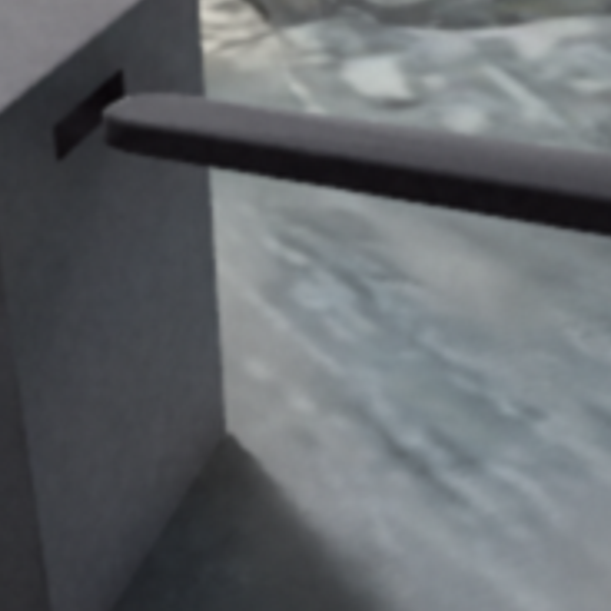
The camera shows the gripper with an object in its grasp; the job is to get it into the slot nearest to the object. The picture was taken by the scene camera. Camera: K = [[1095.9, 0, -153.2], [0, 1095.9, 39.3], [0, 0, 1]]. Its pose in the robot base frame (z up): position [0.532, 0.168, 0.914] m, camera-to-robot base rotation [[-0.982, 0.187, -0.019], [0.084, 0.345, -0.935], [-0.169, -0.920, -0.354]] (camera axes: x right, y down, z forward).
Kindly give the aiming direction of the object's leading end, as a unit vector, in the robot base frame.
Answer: [0.77, -0.64, 0.04]
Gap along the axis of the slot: 3.3 mm
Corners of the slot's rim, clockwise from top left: [52, 127], [122, 66], [125, 101], [57, 163]
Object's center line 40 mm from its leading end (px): [483, 174]
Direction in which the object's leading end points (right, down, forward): [-0.81, -0.11, 0.57]
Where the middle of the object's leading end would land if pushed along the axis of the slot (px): [90, 112]

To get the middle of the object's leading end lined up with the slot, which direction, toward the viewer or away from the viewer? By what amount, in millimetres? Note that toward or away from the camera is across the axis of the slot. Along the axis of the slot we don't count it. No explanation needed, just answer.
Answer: Away, 0.3 mm

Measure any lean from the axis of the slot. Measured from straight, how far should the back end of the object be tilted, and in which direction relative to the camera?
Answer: 5°, toward the camera

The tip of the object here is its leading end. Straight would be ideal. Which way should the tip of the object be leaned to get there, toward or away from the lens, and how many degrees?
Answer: Away from the lens, 5°

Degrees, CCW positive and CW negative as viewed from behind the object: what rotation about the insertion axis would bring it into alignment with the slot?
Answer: 14°

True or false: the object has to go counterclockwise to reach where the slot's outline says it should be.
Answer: True.
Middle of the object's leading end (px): [113, 116]
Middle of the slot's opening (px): [91, 113]
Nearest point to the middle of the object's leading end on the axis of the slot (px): [114, 117]

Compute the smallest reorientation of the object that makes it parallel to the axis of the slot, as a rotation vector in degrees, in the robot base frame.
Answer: [1, 1, -5]
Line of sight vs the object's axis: 69°
